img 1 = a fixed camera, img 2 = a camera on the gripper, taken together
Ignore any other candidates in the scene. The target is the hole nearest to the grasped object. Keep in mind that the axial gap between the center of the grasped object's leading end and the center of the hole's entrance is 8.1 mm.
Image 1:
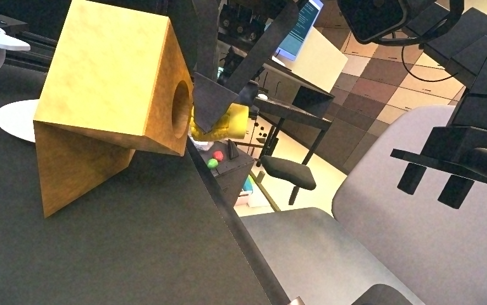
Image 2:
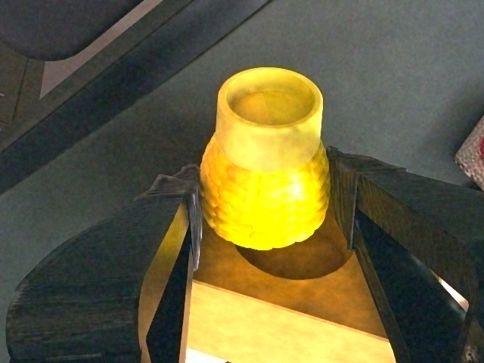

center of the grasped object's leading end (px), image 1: (196, 115)
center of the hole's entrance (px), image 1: (181, 110)
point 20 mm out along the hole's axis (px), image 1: (210, 114)
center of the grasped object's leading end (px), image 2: (262, 201)
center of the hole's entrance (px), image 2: (293, 224)
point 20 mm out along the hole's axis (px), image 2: (300, 179)
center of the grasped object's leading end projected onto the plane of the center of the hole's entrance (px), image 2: (261, 218)
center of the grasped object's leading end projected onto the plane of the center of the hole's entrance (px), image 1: (185, 114)
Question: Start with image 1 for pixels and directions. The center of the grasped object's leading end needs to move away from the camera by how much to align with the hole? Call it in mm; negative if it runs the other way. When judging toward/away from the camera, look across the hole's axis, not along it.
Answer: -9.9
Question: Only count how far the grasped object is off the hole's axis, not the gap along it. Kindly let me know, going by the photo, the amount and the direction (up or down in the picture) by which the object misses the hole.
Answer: Down, 2.5 mm
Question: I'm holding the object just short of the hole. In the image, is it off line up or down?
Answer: down
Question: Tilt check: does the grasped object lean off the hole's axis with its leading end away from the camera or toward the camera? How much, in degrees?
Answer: 0.4 degrees toward
